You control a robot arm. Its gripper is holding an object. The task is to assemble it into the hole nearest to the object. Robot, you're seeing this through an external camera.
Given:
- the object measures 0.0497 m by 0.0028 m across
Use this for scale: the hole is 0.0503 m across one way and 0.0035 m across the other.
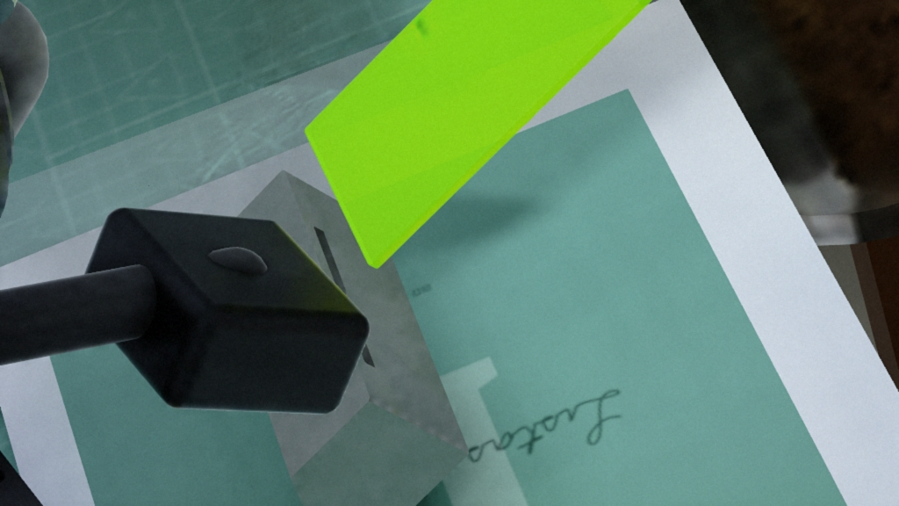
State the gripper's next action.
Twist the object 6° clockwise, as seen from its back end. Move the object 17 mm to the right and 22 mm nearer to the camera. Then slide it straight in.
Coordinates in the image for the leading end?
(338, 198)
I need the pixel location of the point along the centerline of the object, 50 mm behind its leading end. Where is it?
(480, 58)
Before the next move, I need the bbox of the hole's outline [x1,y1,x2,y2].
[313, 225, 375, 368]
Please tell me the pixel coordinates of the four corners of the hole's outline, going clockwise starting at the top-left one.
(313, 225), (323, 231), (375, 368), (364, 362)
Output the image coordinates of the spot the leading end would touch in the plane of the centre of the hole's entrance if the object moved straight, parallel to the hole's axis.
(315, 222)
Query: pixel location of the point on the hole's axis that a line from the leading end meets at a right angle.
(367, 271)
